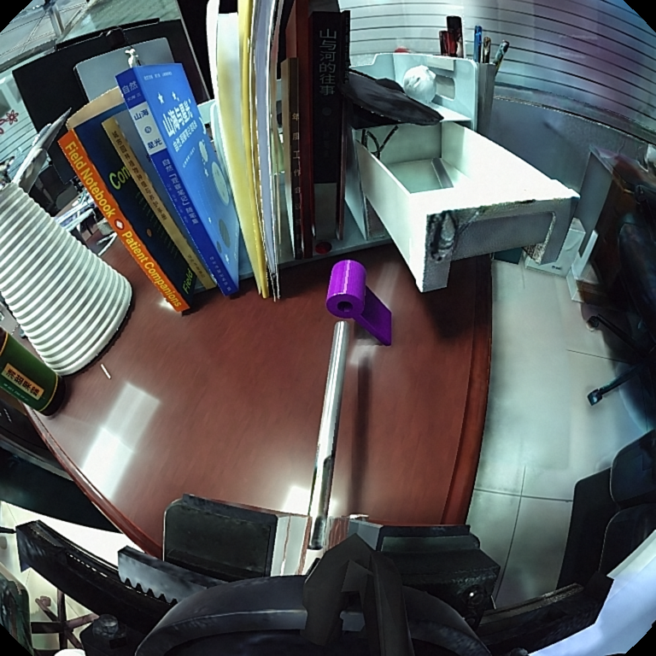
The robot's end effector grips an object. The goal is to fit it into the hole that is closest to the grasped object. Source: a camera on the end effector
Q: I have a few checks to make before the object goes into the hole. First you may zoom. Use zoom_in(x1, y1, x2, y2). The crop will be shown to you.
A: zoom_in(290, 270, 390, 370)
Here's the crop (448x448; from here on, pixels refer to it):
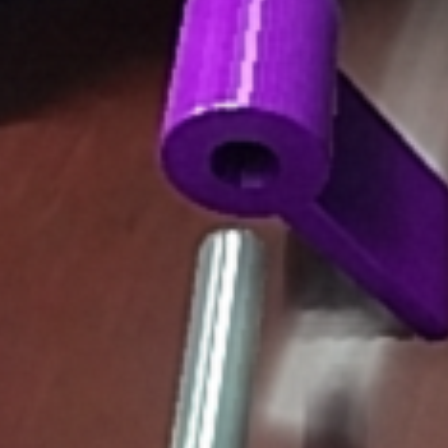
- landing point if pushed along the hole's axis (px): (242, 181)
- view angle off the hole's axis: 49 deg
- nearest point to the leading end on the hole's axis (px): (237, 224)
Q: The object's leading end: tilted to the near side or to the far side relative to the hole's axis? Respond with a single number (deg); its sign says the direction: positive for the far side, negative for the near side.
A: 2
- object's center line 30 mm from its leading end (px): (213, 411)
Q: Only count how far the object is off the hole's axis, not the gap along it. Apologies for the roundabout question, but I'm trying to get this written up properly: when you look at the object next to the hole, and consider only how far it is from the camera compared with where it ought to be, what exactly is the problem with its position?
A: It's too far from the camera
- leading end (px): (235, 241)
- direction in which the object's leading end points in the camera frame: [0.12, -0.78, 0.62]
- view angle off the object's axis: 51 deg
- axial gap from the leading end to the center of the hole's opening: 1.17 cm
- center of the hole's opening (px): (244, 164)
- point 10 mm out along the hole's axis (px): (238, 215)
